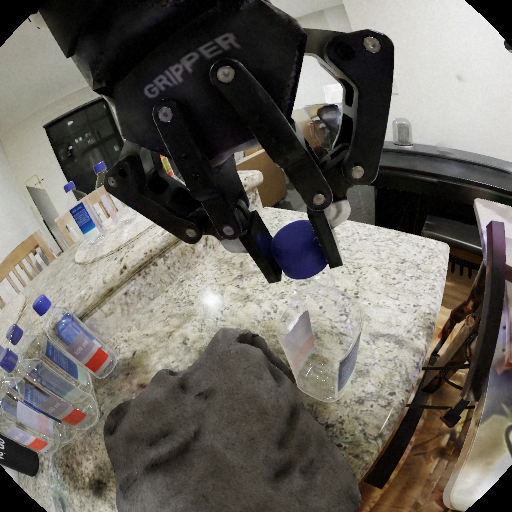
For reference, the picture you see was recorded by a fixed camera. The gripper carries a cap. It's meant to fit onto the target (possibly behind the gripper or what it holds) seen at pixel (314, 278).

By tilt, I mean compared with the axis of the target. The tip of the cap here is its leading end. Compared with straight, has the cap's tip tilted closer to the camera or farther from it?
Farther from the camera.
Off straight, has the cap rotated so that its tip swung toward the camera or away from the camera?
Away from the camera
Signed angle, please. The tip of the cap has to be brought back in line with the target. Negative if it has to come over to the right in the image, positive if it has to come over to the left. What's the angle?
12.5°
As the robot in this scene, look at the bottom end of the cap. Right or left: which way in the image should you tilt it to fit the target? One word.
left
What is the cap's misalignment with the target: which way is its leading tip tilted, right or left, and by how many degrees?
Right, 12.5 degrees
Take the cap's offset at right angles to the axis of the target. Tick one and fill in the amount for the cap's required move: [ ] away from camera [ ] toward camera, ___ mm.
Toward camera, 2.9 mm
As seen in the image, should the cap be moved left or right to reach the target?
Right
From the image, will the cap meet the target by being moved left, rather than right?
No
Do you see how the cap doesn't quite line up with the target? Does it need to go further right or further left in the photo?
It needs to go further right.
